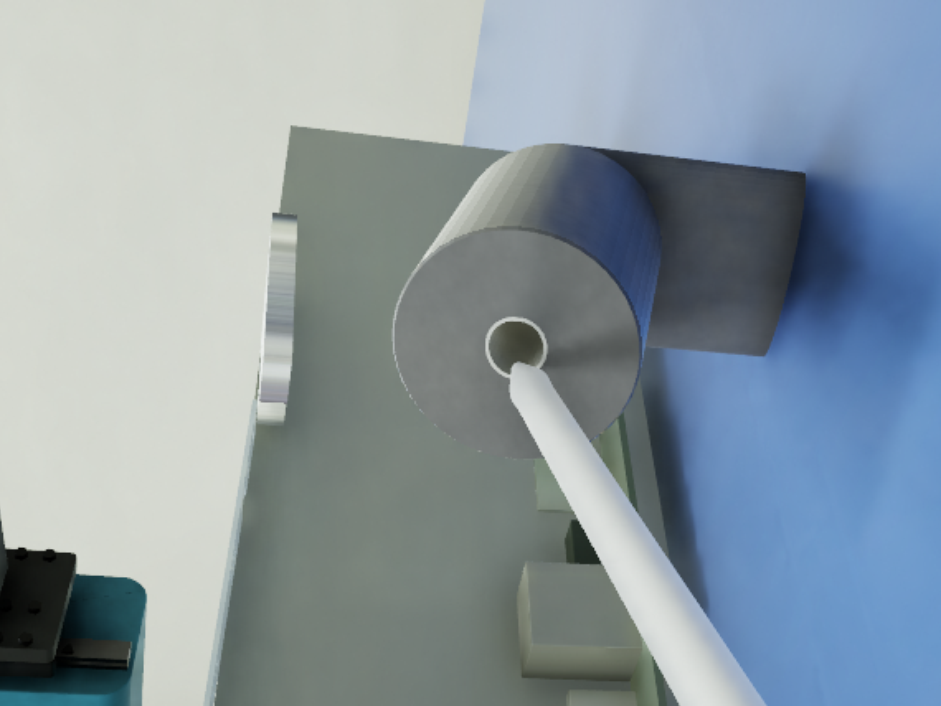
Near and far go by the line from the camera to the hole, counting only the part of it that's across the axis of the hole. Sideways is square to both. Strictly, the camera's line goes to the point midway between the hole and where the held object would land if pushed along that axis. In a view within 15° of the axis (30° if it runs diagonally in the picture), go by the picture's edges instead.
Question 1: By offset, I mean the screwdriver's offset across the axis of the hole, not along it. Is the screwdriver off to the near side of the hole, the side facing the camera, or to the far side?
far
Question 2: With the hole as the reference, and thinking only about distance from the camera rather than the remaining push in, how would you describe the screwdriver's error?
Further from the camera than the target
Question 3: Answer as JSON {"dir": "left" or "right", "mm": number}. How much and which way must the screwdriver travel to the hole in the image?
{"dir": "left", "mm": 1.4}
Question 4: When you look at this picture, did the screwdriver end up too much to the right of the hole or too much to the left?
right
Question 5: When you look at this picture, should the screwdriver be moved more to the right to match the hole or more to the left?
left
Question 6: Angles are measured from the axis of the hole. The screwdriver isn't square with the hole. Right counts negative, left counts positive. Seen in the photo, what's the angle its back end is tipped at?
-13°
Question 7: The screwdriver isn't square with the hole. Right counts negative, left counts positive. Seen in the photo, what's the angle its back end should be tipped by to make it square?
13°
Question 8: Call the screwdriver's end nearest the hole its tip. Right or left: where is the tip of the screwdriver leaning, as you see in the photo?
left
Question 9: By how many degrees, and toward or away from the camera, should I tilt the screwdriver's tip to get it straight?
14 degrees, toward the camera.
